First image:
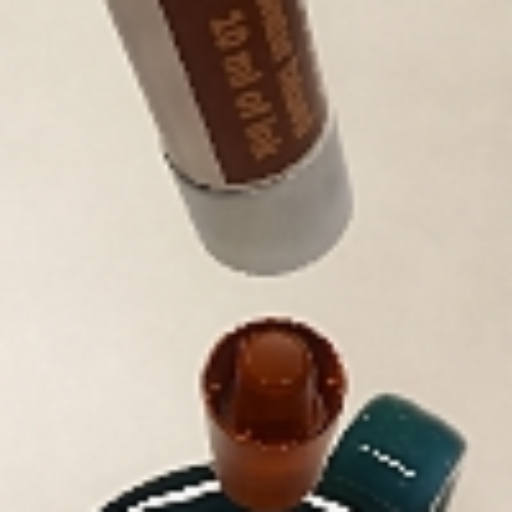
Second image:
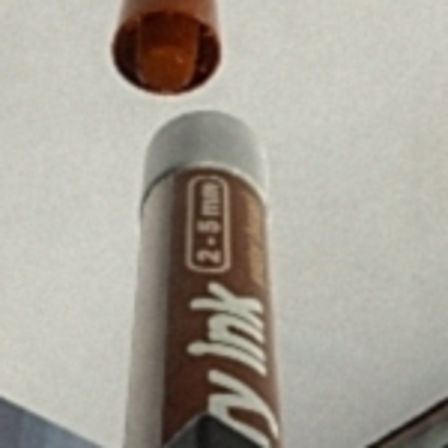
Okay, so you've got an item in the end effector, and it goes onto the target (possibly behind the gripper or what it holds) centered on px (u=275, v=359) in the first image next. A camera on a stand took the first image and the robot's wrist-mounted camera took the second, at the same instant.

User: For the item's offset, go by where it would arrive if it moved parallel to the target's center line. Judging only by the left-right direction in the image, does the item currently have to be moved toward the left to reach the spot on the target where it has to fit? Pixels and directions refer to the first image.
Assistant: No
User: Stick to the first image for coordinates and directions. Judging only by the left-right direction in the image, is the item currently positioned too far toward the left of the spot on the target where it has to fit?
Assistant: Yes
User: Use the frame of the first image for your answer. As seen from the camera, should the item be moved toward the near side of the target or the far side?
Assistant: near
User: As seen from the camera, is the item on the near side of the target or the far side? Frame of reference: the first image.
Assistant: far
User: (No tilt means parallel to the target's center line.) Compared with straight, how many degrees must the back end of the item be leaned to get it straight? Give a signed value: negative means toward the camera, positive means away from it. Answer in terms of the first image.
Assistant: +2°
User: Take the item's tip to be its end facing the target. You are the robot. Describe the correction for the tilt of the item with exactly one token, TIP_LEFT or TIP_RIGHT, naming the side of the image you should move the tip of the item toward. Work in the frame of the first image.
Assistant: TIP_LEFT
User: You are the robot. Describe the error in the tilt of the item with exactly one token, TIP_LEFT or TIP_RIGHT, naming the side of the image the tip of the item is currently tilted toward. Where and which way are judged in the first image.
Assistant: TIP_RIGHT
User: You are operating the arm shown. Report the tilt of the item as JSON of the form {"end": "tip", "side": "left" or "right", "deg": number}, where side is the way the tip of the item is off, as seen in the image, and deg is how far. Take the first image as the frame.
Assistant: {"end": "tip", "side": "right", "deg": 13}
